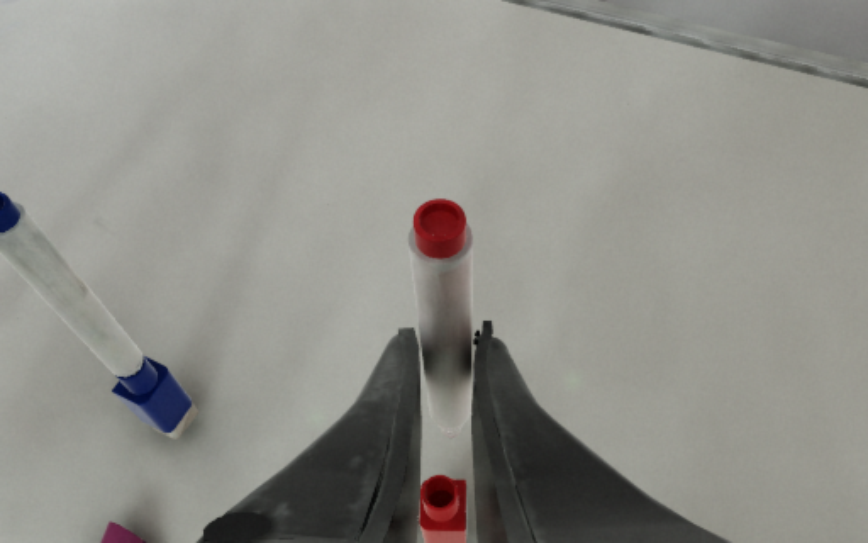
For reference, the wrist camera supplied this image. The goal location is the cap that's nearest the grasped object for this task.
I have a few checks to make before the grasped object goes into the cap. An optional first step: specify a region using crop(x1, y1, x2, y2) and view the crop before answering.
crop(350, 353, 540, 543)
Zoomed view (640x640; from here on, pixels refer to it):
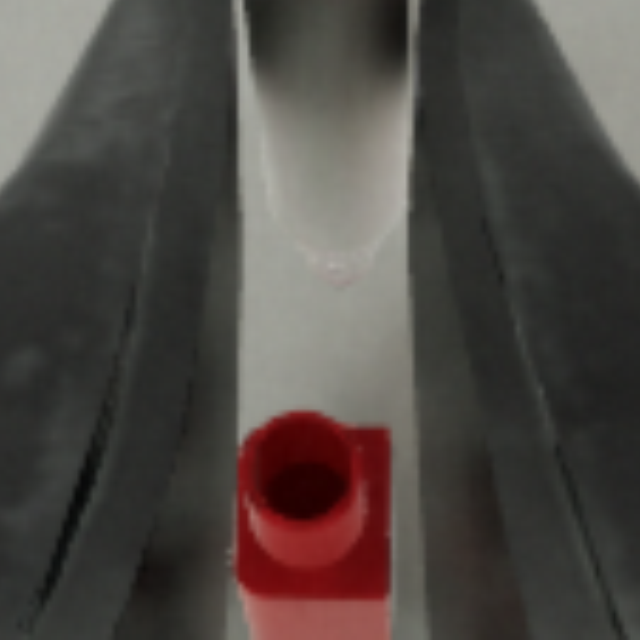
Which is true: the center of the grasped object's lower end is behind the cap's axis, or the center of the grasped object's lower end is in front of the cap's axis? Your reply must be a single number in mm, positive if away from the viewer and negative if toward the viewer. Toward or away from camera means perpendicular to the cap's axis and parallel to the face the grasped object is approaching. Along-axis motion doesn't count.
8.7
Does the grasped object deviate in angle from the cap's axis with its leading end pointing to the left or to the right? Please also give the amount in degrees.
0°
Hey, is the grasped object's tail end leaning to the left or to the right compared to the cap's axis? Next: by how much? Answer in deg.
0°
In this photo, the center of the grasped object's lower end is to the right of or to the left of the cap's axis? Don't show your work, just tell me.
Right
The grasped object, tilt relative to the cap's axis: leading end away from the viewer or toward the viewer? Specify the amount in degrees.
Away, 1°
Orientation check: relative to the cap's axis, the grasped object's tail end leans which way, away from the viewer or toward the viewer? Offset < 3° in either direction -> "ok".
ok
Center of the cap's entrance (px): x=301, y=469
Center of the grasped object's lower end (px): x=341, y=270
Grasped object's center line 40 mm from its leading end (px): x=327, y=27
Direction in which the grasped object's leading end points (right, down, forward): [0.04, 0.53, 0.85]
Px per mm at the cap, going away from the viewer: 13.5
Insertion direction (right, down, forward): [0.05, 0.54, 0.84]
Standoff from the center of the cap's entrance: 16.0 mm
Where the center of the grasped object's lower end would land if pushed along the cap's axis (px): x=347, y=348
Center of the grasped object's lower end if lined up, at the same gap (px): x=291, y=398
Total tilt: 1°
